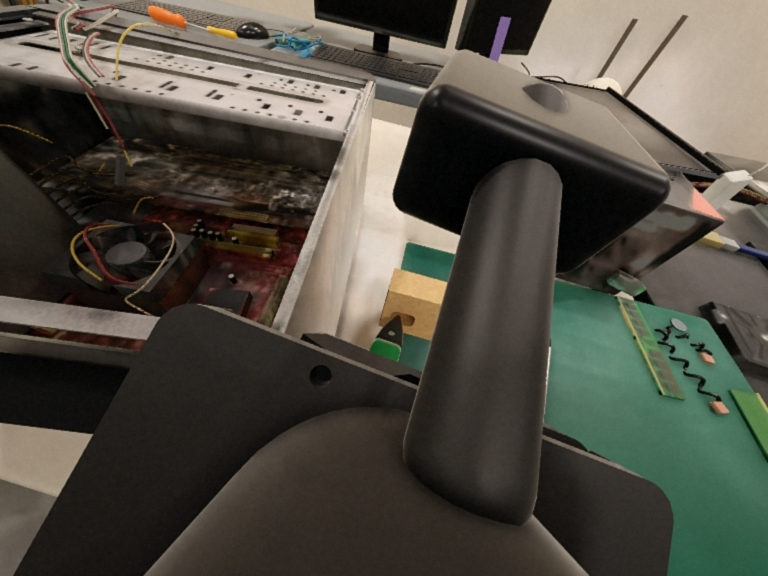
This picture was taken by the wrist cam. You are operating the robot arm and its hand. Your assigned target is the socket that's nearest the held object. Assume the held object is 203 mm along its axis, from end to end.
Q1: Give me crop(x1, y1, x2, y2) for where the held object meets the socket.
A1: crop(340, 280, 440, 380)
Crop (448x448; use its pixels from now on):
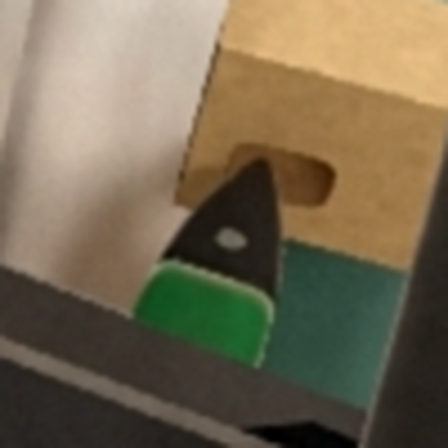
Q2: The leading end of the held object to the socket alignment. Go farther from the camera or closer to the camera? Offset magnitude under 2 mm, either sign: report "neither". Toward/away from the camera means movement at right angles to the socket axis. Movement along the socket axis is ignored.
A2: farther
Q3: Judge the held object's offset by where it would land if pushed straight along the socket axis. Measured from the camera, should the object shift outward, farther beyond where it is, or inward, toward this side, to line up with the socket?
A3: Outward
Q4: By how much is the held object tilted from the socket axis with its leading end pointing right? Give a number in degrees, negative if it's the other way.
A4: 7
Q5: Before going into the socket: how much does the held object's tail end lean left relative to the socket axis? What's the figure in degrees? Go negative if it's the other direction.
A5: 7
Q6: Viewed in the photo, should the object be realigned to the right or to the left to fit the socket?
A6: Right
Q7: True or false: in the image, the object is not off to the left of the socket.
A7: False
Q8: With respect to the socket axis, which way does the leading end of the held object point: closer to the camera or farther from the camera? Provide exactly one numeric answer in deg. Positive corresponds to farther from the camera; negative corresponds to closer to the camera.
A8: 1
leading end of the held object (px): (262, 162)
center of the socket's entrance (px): (279, 176)
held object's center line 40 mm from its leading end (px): (207, 306)
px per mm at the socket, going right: 5.0
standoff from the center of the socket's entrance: 7 mm
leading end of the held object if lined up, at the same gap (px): (276, 197)
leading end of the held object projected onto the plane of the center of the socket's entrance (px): (266, 142)
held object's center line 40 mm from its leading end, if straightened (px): (237, 315)
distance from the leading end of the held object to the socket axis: 9 mm
